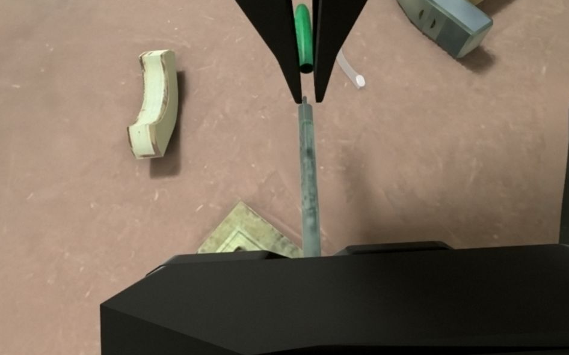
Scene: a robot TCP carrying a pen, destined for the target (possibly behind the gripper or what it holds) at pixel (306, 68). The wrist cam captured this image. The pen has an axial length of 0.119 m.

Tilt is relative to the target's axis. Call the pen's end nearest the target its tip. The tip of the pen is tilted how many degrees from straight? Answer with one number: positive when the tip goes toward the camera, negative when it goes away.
-3°
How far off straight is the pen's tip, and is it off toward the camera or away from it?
3°, away from the camera
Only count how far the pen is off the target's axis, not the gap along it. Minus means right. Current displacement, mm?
2.1 mm
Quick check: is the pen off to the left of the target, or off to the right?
It's off to the left.
